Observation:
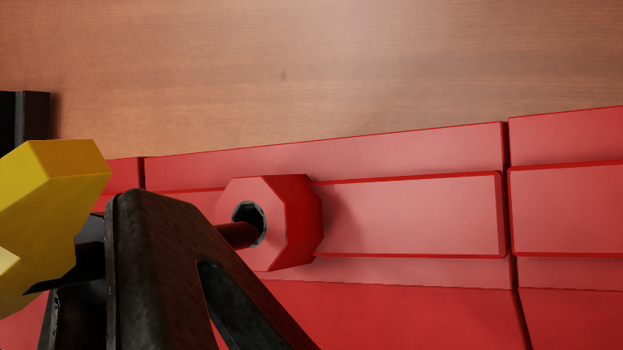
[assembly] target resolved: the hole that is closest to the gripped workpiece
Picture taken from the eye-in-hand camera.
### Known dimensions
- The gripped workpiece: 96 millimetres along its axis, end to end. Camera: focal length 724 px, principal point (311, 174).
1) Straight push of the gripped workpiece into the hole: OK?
Not yet. Swing the gripped workpiece's back end 14.1° away from the viewer, pivoting on its leading end. Move the gripped workpiece 2.2 mm toward the top of the picture and 3.3 mm away from the viewer. Then slide it straight in.
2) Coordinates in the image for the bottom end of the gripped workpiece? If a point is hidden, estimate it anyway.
(254, 233)
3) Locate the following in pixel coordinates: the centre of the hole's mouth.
(248, 224)
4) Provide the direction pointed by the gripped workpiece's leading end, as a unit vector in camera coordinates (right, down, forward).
[0.38, 0.00, 0.92]
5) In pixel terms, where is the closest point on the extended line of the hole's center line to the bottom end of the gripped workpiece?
(242, 224)
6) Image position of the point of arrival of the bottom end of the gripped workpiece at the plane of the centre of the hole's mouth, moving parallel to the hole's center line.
(260, 232)
